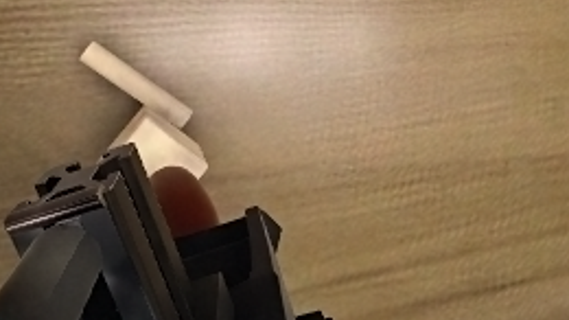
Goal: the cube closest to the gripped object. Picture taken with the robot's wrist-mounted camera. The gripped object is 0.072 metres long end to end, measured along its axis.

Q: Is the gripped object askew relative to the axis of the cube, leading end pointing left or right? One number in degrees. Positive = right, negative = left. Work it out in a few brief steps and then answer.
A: Leading end at (169, 192)
20 mm back along its center line: (183, 224)
If it were straight, that would be at (174, 219)
The difference has a component of 9.1 px right
At about 3.88 px/mm, that's 9.1 / 3.88 = 2.3 mm
Its tail end leans asin(2.3 / 20) = 7° that way, so its leading end points left
=> -7
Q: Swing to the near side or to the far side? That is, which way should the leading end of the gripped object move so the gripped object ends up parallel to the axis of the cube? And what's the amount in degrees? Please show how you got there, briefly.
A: If it were straight, the gripped object would be seen about 20° from end-on
It's seen about 26° from end-on
Its tail end leans 26 - 20 = 6° to the far side, so its leading end points to the near side
=> 6° to the far side
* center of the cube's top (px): (149, 177)
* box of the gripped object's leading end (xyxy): [140, 164, 197, 220]
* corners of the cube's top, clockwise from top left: (145, 117), (209, 166), (154, 238), (86, 189)
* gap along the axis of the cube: 19.4 mm
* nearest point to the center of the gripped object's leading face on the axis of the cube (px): (151, 198)
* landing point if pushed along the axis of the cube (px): (165, 172)
